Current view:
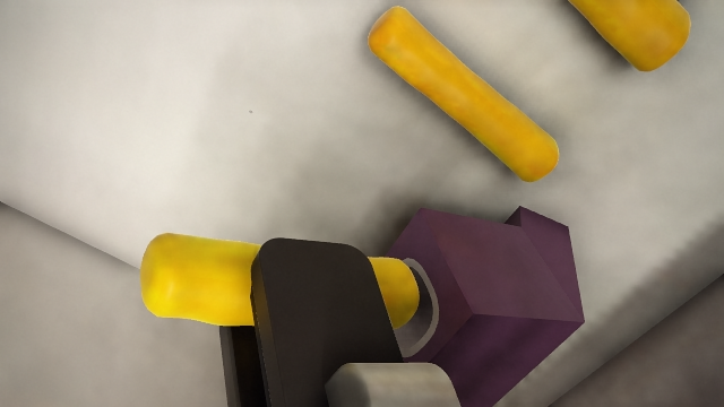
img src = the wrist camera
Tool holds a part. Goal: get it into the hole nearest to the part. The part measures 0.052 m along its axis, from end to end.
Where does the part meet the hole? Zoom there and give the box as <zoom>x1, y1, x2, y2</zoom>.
<zoom>210, 7, 610, 407</zoom>
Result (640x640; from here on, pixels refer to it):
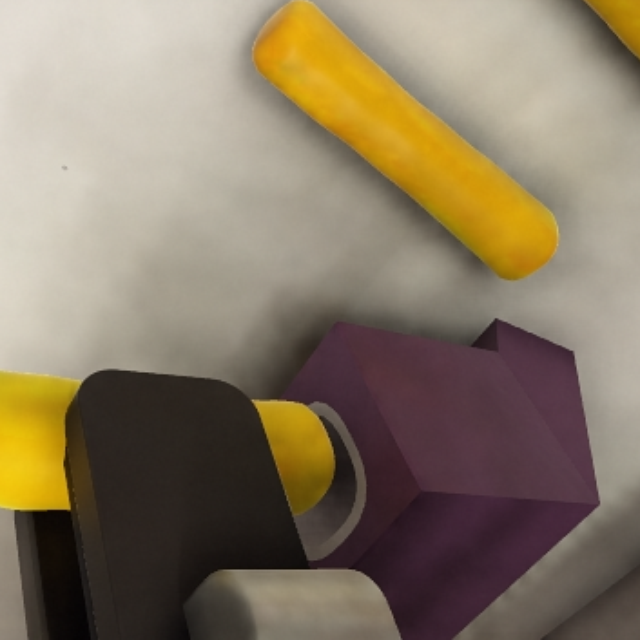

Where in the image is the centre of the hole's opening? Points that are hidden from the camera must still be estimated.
(313, 479)

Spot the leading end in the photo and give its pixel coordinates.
(311, 459)

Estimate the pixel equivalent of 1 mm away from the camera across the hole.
4.3

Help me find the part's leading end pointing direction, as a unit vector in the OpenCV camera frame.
[0.85, 0.15, 0.51]

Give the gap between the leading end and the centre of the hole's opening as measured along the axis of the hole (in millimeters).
6.1 mm

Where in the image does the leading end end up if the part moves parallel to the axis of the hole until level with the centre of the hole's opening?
(347, 463)

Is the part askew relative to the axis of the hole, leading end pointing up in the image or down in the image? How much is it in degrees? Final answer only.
0°

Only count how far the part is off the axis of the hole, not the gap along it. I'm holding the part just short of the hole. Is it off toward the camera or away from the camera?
It's off toward the camera.

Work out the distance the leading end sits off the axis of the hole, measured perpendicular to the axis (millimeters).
7.8 mm
